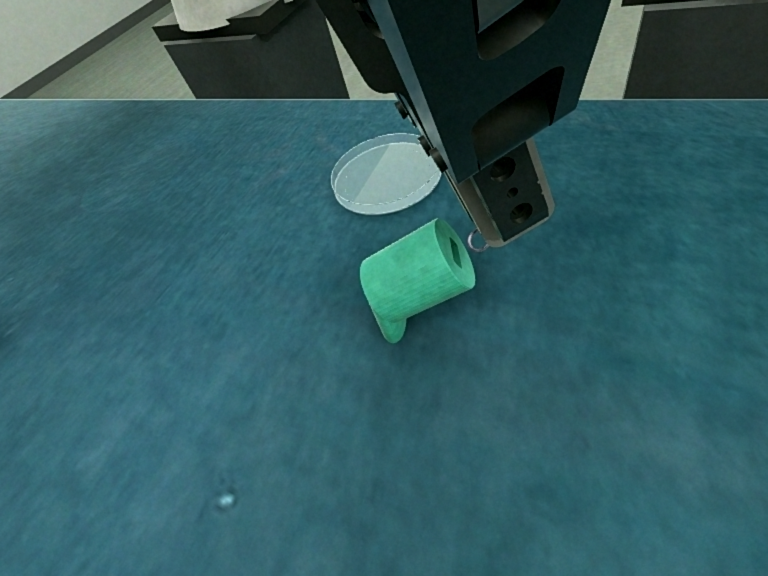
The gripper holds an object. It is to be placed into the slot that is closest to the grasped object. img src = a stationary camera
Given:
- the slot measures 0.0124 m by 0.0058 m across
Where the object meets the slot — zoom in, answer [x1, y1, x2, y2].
[410, 210, 510, 310]
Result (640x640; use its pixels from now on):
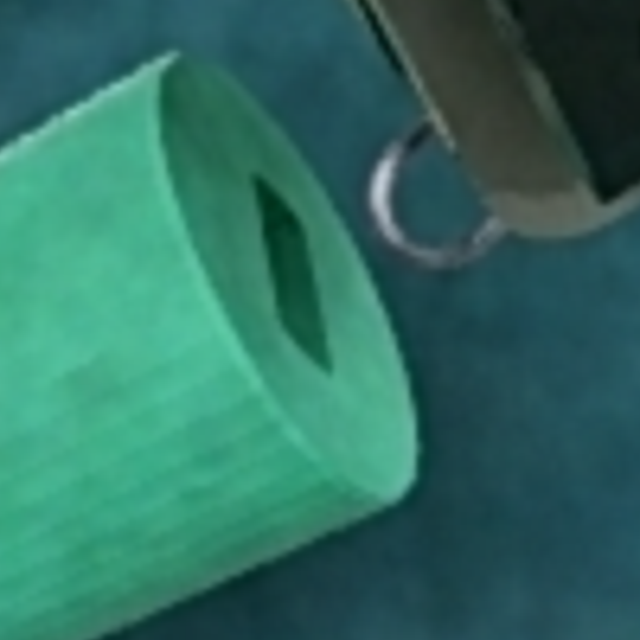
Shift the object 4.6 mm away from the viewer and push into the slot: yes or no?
No. Tilt the object's tail end 12° toward the bottom of the picture and 7° toward the viewer, pivoting on its leading end. Twist it 23° clockwise, as seen from its tail end. Then make that move, and slide it straight in.
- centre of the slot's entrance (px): x=292, y=273
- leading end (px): x=381, y=242
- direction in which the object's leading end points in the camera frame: [-0.72, 0.60, 0.35]
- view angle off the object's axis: 82°
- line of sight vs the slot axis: 73°
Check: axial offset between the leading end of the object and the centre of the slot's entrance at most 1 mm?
no
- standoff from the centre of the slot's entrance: 6.4 mm
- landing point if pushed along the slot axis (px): x=275, y=296
